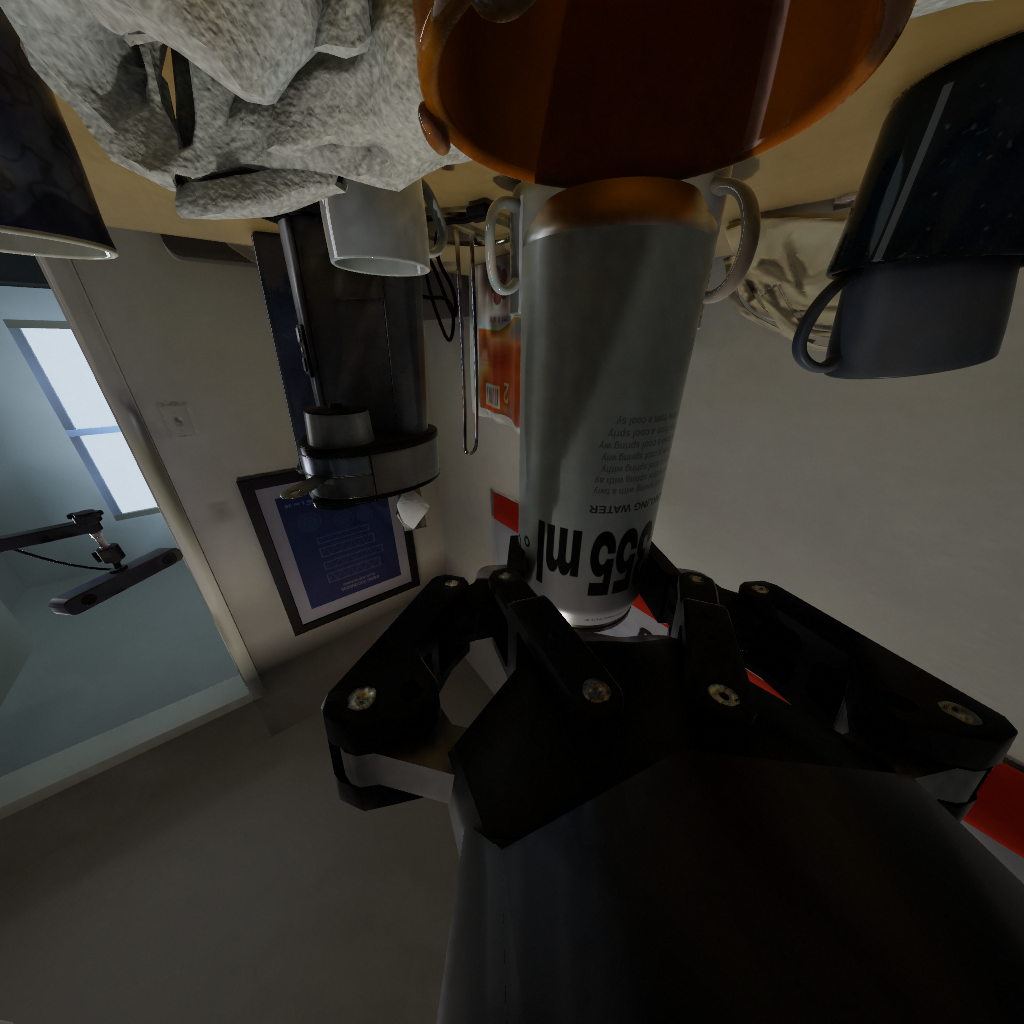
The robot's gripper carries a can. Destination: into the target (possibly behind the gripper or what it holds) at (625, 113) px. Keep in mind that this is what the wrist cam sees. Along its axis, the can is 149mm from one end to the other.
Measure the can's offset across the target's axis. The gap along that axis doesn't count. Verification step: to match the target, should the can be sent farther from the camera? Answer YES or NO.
NO

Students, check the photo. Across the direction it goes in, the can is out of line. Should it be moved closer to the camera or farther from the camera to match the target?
Closer

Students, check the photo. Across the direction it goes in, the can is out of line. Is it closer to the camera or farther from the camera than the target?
Farther
